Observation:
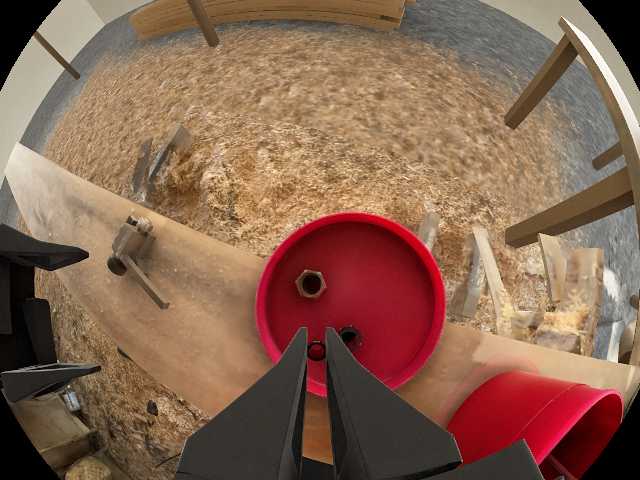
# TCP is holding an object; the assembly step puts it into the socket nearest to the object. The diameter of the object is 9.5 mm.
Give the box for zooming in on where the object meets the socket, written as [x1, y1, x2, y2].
[270, 270, 390, 390]
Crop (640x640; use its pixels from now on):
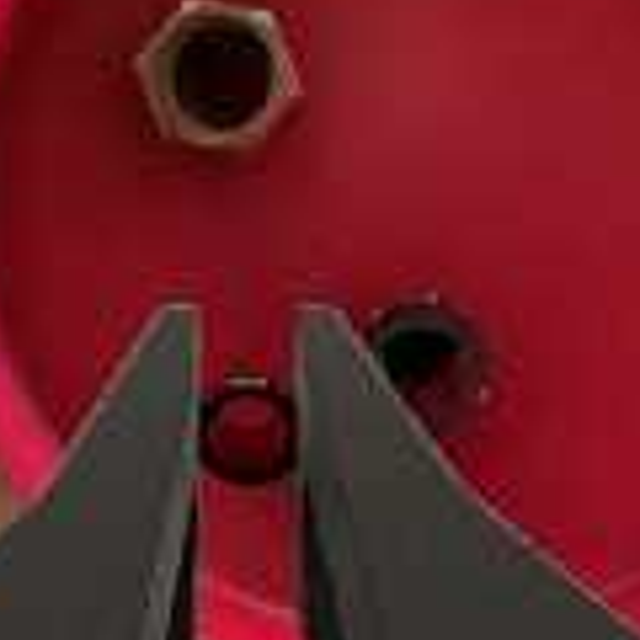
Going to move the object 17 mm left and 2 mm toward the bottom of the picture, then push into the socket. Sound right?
No. That move goes the wrong way. Tilt the object's back end 6 degrees left, pivoting on its leading end. Move the object 17 mm right and 2 mm toward the bottom of the picture. Then guide it straight in.
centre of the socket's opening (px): (422, 373)
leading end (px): (247, 395)
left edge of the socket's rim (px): (375, 373)
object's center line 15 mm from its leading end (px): (248, 434)
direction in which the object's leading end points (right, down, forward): [-0.02, 0.20, 0.98]
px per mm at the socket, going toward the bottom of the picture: 8.8
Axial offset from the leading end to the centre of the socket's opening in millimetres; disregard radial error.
Hard to tell from nearly end-on: probably 17 to 33 mm. A look from the side would settle it.
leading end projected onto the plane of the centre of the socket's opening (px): (263, 358)
